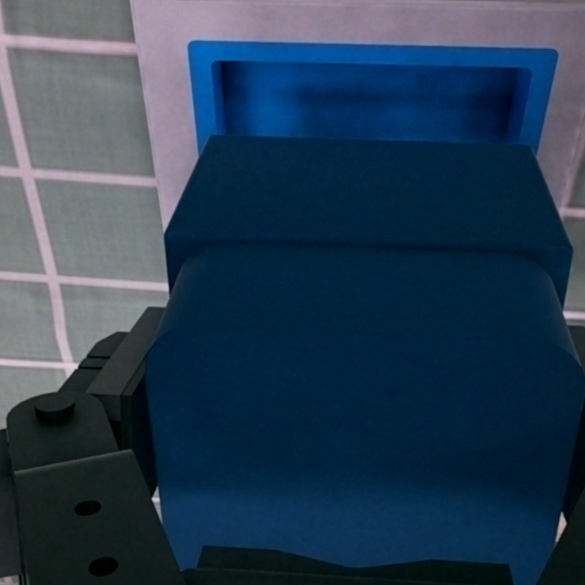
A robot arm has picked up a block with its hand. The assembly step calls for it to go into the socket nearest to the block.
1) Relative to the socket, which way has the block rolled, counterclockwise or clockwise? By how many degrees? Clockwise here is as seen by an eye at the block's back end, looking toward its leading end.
1° counterclockwise
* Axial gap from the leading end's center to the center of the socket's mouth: 19.8 mm
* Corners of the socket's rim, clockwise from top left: (210, 60), (533, 67), (488, 294), (229, 286)
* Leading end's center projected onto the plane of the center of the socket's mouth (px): (362, 215)
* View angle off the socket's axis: 39°
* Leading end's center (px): (363, 276)
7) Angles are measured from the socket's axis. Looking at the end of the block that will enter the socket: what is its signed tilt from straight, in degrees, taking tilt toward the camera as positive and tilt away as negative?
-12°
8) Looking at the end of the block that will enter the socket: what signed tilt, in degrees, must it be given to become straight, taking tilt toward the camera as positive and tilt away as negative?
12°
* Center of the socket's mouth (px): (364, 189)
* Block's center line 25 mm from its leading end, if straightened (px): (364, 370)
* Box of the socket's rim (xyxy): [210, 60, 533, 294]
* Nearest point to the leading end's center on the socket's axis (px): (365, 249)
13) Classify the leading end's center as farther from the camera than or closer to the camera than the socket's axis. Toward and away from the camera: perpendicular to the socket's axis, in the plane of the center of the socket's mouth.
Farther
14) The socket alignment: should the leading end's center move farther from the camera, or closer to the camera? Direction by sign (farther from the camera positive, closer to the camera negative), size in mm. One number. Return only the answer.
-7.5
